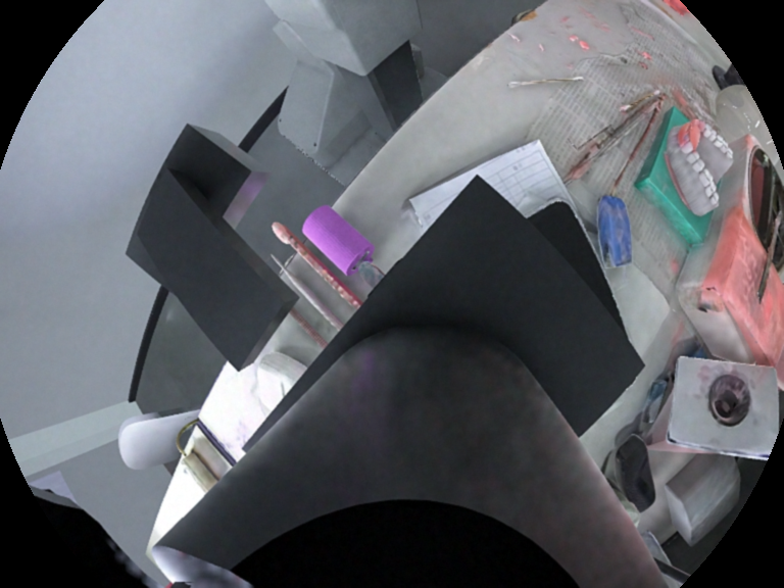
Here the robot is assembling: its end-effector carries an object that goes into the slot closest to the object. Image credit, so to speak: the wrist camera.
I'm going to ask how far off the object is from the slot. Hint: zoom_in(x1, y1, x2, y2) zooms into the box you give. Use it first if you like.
zoom_in(320, 230, 430, 340)
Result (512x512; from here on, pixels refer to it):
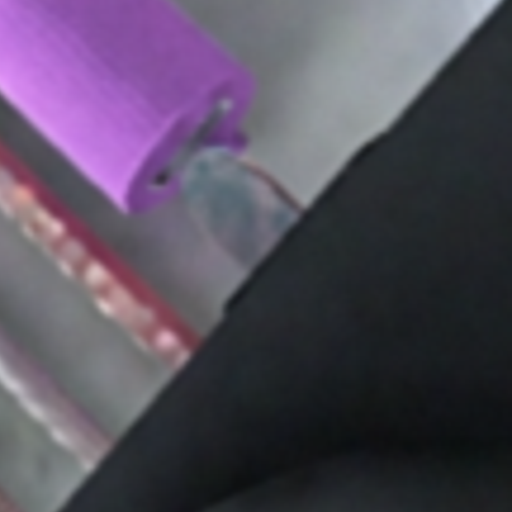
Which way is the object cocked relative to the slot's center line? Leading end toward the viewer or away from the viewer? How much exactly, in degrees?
0 degrees
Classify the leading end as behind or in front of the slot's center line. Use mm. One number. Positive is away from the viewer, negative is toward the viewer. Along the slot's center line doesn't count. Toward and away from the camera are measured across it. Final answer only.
-5
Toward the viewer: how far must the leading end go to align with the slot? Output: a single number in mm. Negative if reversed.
-5
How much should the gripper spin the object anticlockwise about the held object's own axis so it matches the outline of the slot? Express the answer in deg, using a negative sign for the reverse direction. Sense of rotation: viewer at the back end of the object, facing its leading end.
-12
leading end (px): (187, 158)
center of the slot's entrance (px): (191, 145)
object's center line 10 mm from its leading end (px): (242, 210)
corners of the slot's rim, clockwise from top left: (219, 102), (231, 105), (163, 186), (150, 185)
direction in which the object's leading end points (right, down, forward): [-0.72, -0.68, 0.14]
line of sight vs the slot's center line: 73 degrees
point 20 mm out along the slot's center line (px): (298, 245)
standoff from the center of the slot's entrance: 2 mm
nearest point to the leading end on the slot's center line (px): (204, 157)
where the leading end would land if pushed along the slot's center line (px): (174, 146)
